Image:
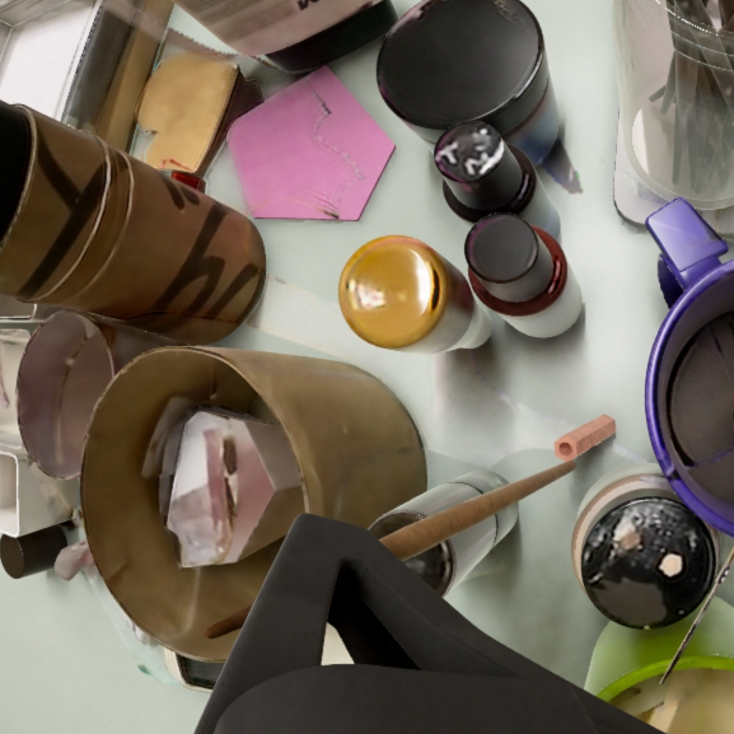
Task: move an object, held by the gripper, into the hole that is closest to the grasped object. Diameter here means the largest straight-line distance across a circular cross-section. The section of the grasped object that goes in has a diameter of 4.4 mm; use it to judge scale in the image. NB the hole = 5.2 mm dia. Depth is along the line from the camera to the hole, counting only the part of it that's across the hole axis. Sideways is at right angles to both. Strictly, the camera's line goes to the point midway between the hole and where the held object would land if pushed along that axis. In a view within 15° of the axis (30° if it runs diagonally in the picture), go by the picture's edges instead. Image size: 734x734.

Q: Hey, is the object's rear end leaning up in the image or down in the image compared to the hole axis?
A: up

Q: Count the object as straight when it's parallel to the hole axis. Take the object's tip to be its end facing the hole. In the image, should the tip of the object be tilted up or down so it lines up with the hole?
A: up

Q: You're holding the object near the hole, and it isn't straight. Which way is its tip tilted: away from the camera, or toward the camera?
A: away

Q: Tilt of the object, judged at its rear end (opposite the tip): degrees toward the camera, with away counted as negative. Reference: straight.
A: 9°

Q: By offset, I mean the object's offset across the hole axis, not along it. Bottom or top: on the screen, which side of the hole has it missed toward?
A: bottom

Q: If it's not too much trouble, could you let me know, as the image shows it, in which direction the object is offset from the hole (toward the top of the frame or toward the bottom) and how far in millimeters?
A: Toward the bottom of the frame, 6.4 mm

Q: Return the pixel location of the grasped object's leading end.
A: (573, 464)

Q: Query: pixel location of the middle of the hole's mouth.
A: (565, 449)

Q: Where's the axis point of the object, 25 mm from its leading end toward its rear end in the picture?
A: (549, 475)

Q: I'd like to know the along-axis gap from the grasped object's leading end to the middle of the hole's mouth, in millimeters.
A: 1.4

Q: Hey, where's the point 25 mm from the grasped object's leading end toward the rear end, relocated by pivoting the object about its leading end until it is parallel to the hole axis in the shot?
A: (542, 484)

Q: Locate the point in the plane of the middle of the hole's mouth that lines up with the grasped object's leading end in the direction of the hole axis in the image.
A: (574, 463)
